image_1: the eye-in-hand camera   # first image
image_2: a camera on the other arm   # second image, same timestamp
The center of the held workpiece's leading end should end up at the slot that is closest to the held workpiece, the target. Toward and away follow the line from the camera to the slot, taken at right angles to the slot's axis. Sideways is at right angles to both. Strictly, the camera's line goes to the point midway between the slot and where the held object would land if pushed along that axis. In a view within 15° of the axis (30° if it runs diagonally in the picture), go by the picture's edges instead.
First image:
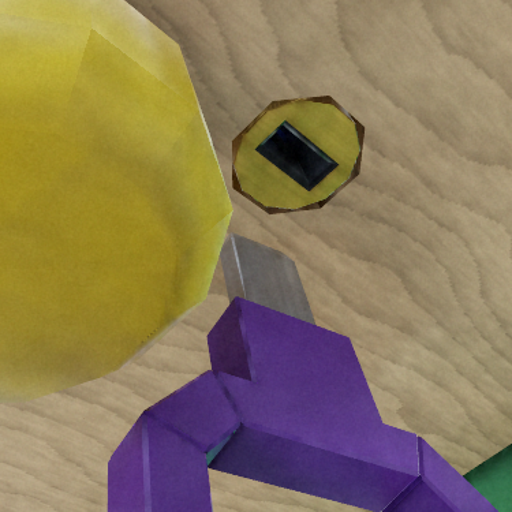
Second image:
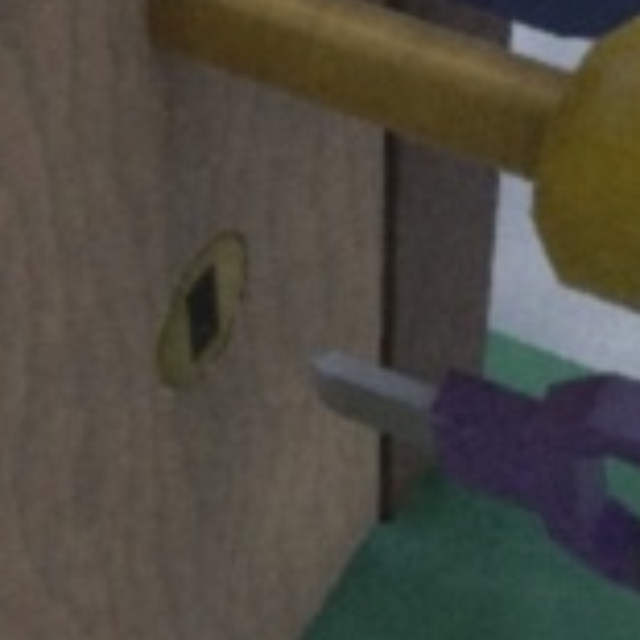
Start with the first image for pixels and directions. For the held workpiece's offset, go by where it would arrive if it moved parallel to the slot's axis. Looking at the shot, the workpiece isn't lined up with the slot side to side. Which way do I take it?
Right
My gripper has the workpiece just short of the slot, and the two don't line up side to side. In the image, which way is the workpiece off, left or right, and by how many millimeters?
Left, 9.5 mm
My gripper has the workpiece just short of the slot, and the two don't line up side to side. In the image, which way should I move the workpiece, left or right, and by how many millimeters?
Right, 9.5 mm
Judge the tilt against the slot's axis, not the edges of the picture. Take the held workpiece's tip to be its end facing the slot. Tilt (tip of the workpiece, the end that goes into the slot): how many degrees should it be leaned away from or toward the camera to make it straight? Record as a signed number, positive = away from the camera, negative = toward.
-4°
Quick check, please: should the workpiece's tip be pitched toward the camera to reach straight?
Yes
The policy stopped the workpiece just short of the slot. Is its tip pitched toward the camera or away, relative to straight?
Its tip is pitched away from the camera.
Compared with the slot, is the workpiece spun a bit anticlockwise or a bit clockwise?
anticlockwise
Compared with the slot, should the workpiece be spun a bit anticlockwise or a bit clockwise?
clockwise
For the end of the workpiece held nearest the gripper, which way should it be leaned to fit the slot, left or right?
right
